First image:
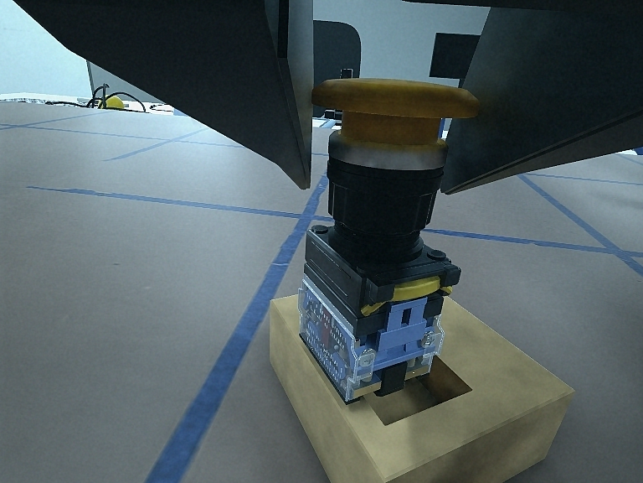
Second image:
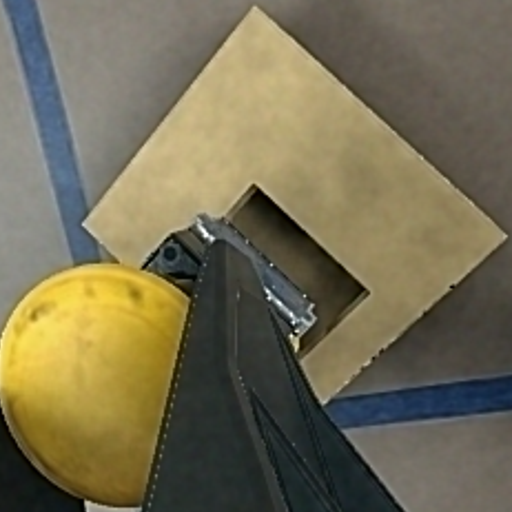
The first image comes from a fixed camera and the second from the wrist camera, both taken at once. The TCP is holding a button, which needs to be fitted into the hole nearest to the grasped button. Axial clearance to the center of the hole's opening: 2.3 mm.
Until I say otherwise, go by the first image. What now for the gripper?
Shift the button 0.96 cm to the right and 0.28 cm away from the viewer. Then guide it straight in.
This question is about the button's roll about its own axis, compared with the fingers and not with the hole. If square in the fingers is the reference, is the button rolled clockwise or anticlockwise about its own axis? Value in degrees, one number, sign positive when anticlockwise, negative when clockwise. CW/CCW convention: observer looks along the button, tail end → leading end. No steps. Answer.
+25
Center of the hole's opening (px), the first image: (390, 361)
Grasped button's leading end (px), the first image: (360, 355)
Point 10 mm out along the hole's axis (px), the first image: (395, 335)
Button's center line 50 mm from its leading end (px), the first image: (379, 202)
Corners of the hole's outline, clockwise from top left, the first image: (319, 336), (395, 316), (473, 390), (384, 426)
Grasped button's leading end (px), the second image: (230, 299)
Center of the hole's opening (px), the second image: (268, 282)
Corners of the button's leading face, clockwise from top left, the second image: (218, 211), (319, 307), (242, 383), (148, 291)
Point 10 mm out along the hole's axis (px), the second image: (260, 290)
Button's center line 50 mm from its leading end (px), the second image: (163, 348)
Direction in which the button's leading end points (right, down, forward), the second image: [0.31, -0.19, 0.93]
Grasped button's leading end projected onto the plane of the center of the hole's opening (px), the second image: (232, 297)
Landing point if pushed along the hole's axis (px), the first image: (359, 360)
